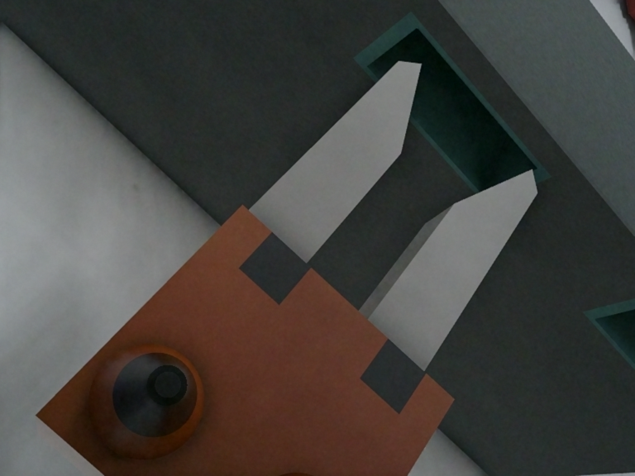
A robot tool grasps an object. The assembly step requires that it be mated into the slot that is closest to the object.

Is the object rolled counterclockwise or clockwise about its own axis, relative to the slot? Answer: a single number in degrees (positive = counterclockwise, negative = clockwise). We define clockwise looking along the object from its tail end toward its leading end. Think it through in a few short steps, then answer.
Across its leading end, its midline runs from (398, 69) to (524, 188)
Matched to the slot, that would run from (408, 60) to (513, 194)
So it's rolled about 11° counterclockwise
Answer: 11
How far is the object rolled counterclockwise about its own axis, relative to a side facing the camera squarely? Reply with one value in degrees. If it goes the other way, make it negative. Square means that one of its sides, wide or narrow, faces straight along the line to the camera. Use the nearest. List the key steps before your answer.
Across its leading end, its midline runs from (398, 69) to (524, 188)
Square to the camera, that would run from (393, 76) to (531, 183)
So it's rolled about 8° clockwise
Answer: -8
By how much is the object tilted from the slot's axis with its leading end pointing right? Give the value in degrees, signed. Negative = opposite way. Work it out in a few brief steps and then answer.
Leading end at (462, 129)
30 mm back along its center line: (309, 318)
If it were straight, that would be at (364, 326)
The difference has a component of 53.8 px left
At about 11.14 px/mm, that's 53.8 / 11.14 = 4.8 mm
Its tail end leans asin(4.8 / 30) = 9° that way, so its leading end points right
Answer: 9
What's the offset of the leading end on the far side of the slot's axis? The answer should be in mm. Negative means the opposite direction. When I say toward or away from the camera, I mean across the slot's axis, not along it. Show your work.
Leading end at (462, 129), slot at (452, 117)
Gap along the axis ≈ 11.7 mm
Pushed straight in, it lands at (488, 76)
Its miss has a component of 52.5 px to the near side
Scale that way ≈ 6.49 px/mm
Offset = 52.5 / 6.49 = 8.1 mm
Answer: -8.1
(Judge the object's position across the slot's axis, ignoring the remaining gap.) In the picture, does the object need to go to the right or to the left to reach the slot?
It needs to go to the left.
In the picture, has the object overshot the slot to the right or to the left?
It has overshot to the right.
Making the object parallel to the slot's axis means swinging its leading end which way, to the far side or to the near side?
far side
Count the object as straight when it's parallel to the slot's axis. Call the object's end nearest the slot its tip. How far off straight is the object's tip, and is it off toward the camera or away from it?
8°, toward the camera
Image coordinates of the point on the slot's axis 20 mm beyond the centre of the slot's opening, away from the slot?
(402, 213)
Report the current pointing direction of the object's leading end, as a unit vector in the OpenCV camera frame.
[0.58, -0.66, 0.48]
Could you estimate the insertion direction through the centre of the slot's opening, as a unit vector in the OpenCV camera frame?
[0.42, -0.67, 0.61]
